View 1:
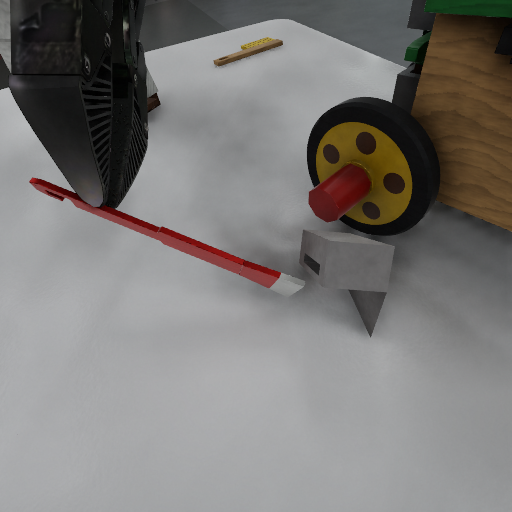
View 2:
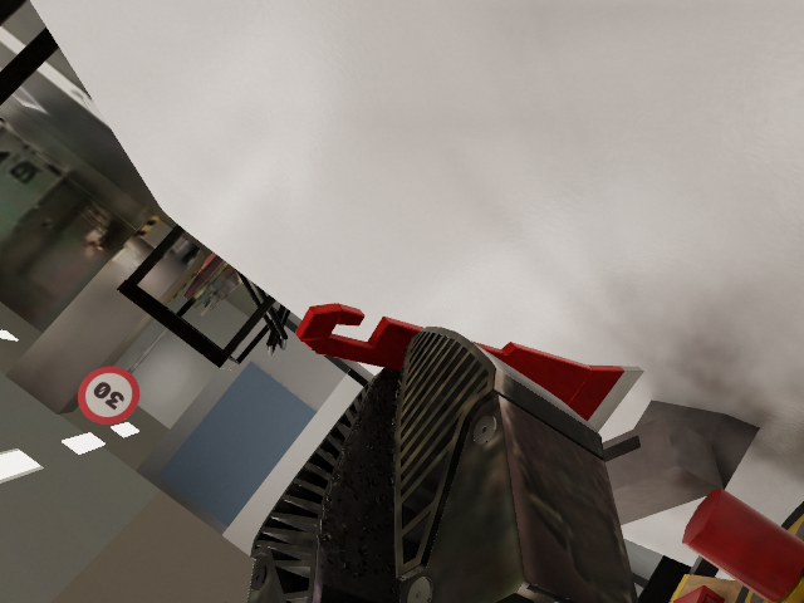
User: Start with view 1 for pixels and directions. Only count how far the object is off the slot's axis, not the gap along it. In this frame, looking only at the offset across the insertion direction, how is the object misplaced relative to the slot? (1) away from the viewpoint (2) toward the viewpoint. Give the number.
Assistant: 1
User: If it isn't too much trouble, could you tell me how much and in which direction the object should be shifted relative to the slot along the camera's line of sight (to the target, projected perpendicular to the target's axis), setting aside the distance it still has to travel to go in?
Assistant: 15.1 mm toward the camera
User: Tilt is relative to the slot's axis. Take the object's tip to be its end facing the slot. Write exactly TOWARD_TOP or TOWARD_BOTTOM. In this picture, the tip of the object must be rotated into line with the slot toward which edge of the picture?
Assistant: TOWARD_TOP
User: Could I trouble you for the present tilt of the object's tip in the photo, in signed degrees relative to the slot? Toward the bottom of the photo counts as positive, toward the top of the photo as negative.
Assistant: +18°
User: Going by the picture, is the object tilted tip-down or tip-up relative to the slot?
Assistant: tip-down
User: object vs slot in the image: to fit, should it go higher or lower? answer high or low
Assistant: high
